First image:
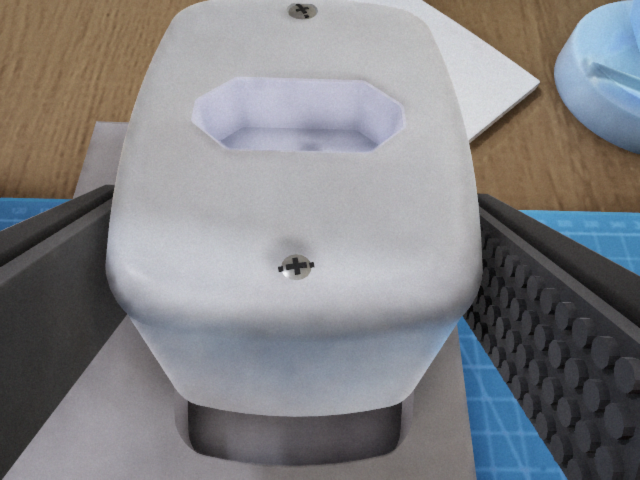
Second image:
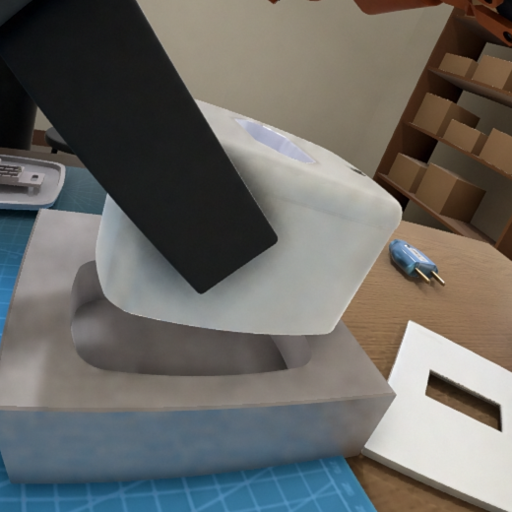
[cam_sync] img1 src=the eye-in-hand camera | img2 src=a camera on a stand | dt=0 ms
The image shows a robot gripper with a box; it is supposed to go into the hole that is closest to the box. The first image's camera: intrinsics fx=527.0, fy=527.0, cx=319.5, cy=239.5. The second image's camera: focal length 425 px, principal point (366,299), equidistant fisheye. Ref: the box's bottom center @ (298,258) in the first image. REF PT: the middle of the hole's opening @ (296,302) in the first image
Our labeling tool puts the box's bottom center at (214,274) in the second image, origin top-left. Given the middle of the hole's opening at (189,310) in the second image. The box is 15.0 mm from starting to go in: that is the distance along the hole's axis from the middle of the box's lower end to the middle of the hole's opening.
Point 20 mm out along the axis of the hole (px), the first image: (296,268)
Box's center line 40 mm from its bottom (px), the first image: (299,142)
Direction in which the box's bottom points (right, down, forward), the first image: [-0.04, 0.58, 0.82]
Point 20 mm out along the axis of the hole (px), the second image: (202,259)
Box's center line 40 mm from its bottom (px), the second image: (262,161)
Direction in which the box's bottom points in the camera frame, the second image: [-0.47, 0.80, 0.37]
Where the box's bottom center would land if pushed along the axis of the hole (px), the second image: (204,311)
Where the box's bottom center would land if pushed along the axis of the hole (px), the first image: (298,284)

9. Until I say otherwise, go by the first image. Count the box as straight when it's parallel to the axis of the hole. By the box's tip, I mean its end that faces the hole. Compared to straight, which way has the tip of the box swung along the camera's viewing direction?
Toward the camera

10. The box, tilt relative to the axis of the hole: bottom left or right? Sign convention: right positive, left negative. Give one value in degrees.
-1

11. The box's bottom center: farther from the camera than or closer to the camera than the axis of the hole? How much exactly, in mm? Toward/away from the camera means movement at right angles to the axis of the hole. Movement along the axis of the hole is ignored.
Farther, 5 mm

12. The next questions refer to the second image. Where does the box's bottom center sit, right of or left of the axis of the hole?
Right
